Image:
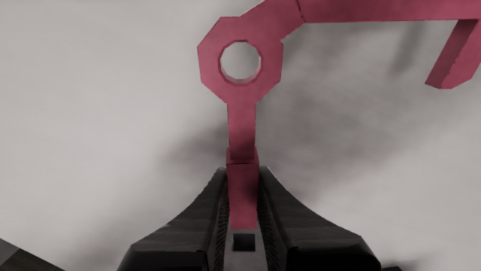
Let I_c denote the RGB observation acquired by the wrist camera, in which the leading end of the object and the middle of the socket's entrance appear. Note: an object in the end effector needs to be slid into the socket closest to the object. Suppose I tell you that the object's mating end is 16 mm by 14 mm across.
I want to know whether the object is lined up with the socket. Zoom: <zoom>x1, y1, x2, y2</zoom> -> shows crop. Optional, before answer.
<zoom>110, 71, 310, 271</zoom>
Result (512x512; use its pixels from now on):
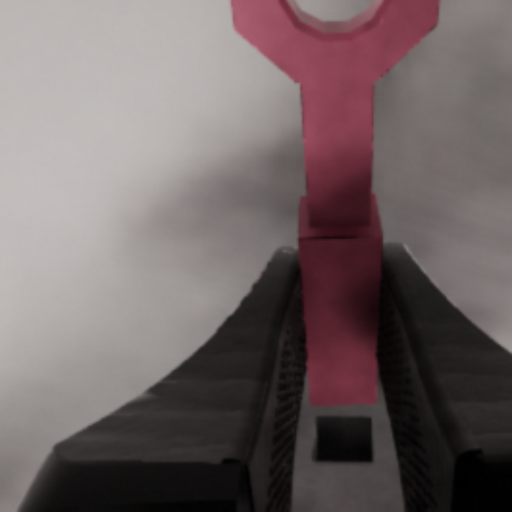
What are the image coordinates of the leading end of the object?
(342, 380)
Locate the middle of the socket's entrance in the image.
(342, 438)
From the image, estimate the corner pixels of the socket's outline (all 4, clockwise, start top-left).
(315, 416), (371, 416), (373, 462), (311, 461)
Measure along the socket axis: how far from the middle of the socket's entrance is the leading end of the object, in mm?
29.7 mm
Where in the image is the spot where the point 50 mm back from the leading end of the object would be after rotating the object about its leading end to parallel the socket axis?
(337, 202)
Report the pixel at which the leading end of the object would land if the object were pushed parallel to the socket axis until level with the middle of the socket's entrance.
(344, 462)
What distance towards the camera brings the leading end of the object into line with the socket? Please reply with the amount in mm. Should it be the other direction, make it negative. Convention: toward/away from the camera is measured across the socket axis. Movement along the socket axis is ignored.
-7.5
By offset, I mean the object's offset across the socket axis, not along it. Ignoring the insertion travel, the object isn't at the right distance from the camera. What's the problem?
It's too close to the camera.
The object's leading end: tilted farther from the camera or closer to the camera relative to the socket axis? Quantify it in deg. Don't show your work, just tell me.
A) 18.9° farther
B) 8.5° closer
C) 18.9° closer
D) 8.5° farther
D
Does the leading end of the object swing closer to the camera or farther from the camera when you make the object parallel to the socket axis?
closer
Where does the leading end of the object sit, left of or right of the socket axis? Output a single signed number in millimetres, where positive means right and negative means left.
0.3
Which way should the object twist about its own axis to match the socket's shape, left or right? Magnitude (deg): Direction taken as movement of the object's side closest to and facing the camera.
left, 3.4°
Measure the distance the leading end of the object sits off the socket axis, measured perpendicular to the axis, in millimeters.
7.5 mm
